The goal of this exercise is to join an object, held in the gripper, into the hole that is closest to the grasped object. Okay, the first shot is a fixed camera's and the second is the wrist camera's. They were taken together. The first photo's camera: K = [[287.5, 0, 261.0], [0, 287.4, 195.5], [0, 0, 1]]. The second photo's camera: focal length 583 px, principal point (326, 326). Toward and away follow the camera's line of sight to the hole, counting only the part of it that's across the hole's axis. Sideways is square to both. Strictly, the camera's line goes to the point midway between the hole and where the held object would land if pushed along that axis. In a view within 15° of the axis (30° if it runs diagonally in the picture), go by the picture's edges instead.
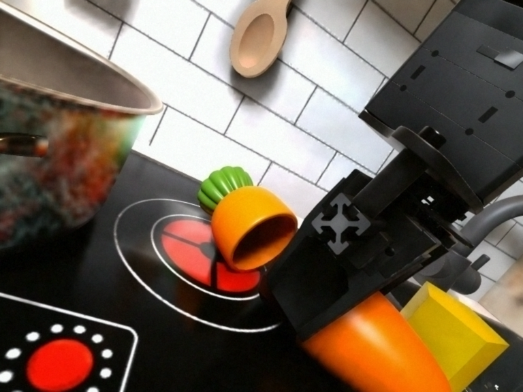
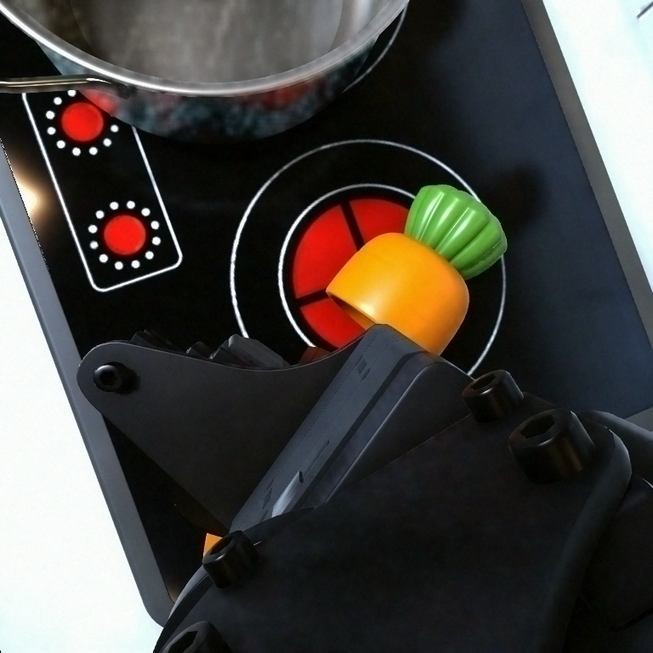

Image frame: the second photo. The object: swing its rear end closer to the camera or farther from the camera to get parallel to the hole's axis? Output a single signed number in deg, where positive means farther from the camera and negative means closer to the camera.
9.6
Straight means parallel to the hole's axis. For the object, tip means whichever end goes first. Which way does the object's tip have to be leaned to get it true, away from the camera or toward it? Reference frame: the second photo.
Toward
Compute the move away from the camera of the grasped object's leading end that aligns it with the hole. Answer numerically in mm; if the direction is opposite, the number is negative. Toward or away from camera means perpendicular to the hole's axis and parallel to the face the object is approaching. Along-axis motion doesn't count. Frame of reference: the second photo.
-2.5
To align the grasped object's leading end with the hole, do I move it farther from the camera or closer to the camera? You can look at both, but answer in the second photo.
closer
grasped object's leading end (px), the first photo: (285, 270)
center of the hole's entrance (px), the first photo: (265, 243)
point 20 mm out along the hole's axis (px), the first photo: (291, 278)
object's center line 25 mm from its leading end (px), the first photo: (331, 310)
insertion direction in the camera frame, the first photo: [-0.52, -0.62, 0.59]
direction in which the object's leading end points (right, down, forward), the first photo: [-0.66, -0.48, 0.58]
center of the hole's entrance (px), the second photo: (375, 330)
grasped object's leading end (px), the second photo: (354, 376)
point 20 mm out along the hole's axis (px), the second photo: (332, 385)
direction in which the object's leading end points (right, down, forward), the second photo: [0.55, -0.81, 0.21]
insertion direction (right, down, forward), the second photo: [0.63, -0.78, 0.04]
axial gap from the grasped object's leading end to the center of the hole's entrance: 13.9 mm
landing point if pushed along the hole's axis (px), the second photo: (384, 339)
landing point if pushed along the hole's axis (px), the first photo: (268, 247)
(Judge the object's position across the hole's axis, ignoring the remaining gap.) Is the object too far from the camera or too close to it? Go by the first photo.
Too far from the camera, by 4.3 mm.
